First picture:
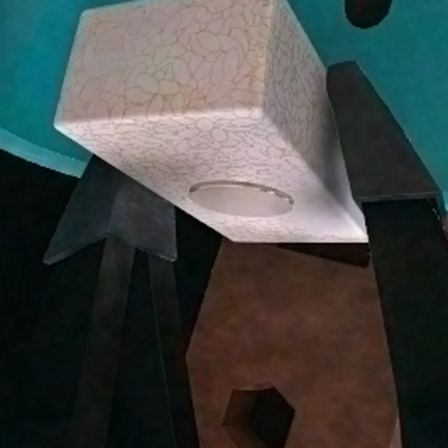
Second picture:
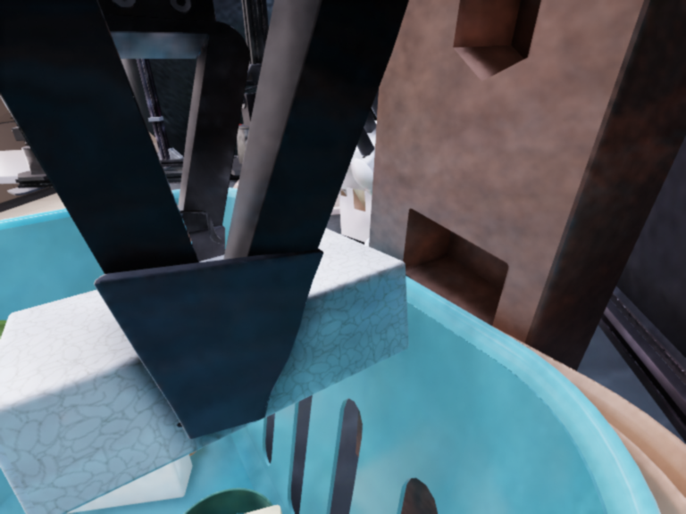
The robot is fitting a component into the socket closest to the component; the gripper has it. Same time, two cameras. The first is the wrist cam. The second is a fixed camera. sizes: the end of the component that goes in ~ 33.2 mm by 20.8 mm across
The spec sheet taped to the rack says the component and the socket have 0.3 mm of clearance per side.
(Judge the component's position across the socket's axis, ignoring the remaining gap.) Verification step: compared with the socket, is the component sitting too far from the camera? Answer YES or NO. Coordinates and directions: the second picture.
YES

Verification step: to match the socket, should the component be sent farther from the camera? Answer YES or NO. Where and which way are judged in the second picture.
NO

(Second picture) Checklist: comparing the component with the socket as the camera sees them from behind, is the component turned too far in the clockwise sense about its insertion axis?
No

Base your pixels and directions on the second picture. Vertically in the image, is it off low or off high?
High

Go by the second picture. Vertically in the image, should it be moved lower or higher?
Lower

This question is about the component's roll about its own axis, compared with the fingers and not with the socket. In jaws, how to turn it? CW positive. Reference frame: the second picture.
-9°

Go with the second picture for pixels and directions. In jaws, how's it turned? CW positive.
+9°

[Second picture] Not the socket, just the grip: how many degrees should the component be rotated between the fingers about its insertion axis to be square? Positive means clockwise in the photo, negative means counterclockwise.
-9°
